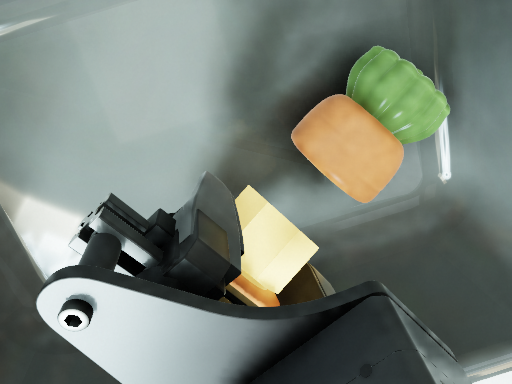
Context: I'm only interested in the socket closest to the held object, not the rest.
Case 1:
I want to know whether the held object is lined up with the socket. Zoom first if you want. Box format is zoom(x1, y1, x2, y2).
zoom(200, 120, 380, 300)
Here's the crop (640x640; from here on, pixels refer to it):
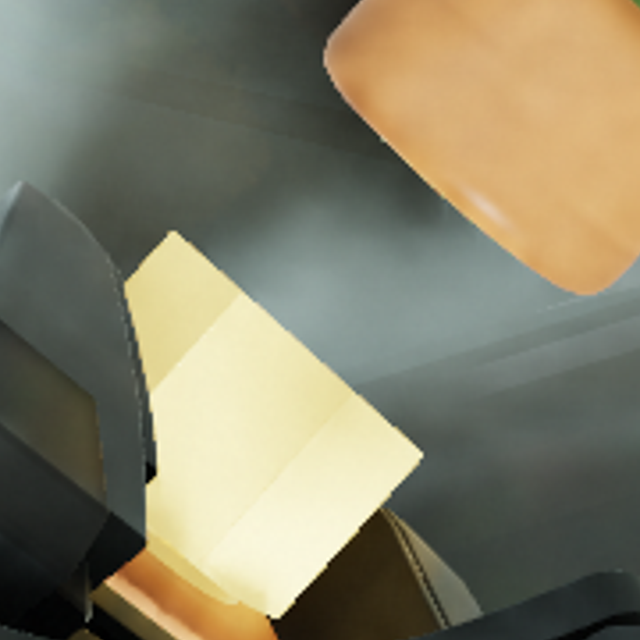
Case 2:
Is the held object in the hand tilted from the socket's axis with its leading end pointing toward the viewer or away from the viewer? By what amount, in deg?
14° away
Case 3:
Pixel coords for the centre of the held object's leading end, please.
(298, 340)
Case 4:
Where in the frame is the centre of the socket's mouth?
(450, 179)
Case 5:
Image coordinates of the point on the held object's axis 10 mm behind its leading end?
(223, 424)
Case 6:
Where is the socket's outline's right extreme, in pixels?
(568, 284)
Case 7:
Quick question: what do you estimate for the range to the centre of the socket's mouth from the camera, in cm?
14.8 cm
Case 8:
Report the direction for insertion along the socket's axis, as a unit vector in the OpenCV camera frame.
[0.64, -0.73, -0.24]
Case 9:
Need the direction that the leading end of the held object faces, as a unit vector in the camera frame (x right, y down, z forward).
[0.66, -0.75, 0.00]
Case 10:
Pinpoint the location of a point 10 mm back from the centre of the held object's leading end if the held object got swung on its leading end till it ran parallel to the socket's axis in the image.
(225, 419)
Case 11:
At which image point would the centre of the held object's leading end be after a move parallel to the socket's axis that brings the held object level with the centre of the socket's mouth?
(434, 191)
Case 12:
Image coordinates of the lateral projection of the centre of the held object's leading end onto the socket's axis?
(329, 311)
